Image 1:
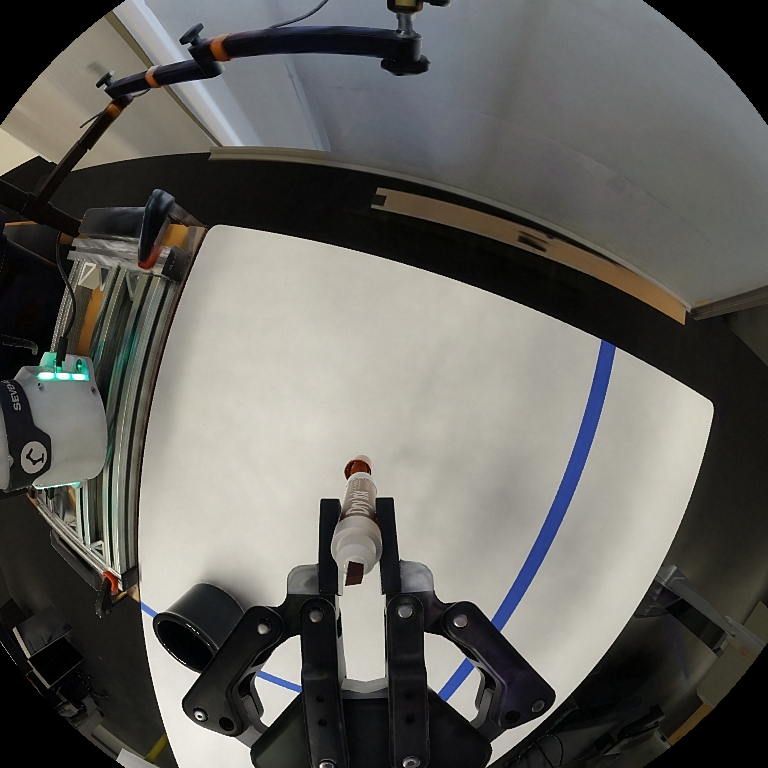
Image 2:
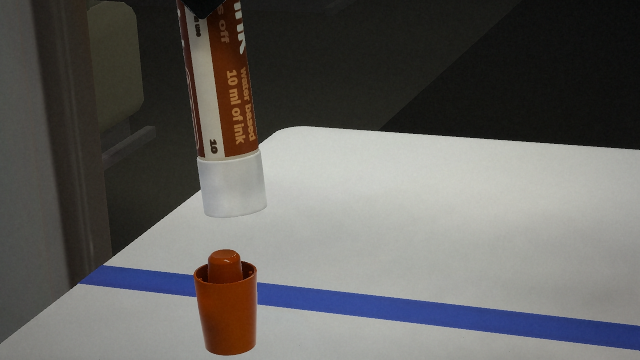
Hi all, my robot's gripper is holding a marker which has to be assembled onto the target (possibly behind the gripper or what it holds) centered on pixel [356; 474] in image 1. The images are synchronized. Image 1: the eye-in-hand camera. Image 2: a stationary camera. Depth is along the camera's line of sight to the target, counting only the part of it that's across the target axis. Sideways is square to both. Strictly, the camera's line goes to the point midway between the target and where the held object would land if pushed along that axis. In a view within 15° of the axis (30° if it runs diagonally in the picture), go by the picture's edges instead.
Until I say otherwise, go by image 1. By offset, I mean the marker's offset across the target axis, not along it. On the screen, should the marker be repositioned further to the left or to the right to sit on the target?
It should be repositioned further to the left.

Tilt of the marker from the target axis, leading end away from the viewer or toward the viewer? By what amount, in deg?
6° away

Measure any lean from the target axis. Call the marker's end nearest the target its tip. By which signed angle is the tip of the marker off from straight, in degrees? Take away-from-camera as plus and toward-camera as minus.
+6°

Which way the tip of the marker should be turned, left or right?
It should be turned to the right.

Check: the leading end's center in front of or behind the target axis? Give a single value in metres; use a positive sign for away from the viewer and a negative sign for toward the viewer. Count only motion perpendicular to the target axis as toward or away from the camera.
0.002

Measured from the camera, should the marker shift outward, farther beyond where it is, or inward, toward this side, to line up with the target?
Inward
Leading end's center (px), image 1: (361, 486)
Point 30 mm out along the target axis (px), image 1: (349, 489)
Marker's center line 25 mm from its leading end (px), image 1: (360, 496)
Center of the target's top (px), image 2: (223, 253)
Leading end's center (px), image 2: (236, 209)
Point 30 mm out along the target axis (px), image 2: (215, 152)
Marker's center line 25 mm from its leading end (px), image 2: (224, 122)
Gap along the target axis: 0.012 m
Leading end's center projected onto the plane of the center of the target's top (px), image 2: (238, 247)
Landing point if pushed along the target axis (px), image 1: (363, 480)

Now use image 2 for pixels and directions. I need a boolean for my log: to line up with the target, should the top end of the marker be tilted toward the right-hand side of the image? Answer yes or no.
yes

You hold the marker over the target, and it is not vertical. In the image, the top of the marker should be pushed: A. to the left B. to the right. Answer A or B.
B
